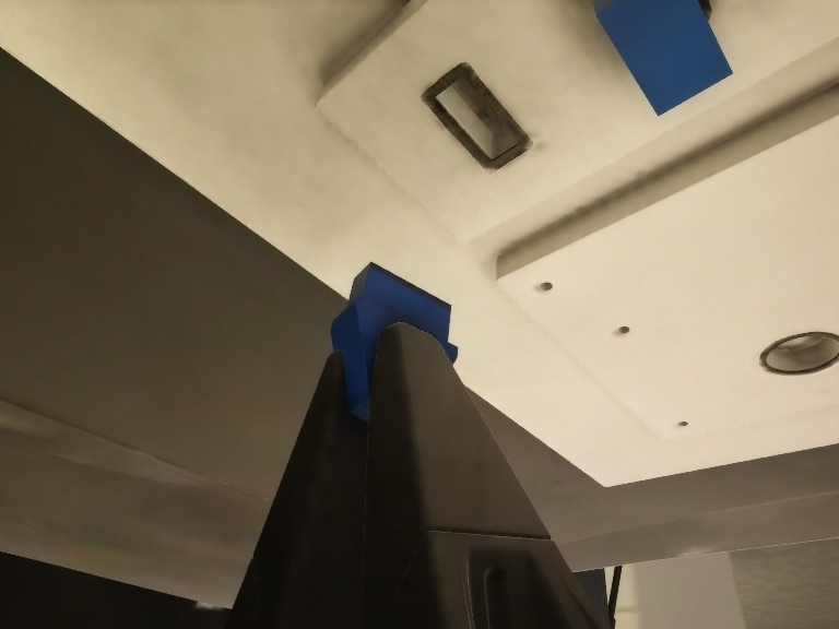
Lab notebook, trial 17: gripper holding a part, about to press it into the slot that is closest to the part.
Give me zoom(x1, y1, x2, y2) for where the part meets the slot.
zoom(250, 30, 620, 400)
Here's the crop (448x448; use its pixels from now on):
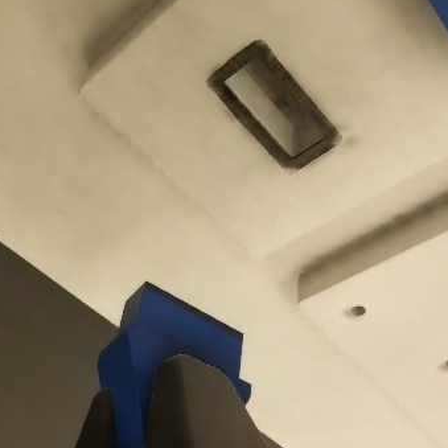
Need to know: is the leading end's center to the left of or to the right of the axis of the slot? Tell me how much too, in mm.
Left, 10.2 mm
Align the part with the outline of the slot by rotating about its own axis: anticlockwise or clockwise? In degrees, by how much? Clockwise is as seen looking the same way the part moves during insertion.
Clockwise, 12°
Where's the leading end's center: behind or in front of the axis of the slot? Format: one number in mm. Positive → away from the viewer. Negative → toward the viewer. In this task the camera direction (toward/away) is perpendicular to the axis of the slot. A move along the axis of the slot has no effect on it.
16.0
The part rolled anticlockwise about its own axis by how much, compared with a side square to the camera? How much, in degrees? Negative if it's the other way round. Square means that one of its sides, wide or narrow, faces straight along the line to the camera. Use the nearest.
-28
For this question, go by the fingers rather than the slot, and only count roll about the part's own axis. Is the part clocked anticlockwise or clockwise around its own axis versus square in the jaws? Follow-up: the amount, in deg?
Anticlockwise, 13°
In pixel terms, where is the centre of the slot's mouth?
x=275, y=111
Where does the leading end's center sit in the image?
x=185, y=318
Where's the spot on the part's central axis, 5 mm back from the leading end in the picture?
x=181, y=342
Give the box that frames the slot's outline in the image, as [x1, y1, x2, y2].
[222, 55, 326, 160]
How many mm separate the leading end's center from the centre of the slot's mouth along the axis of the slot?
35.1 mm
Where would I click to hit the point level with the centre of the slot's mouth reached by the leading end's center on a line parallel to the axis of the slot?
x=209, y=180
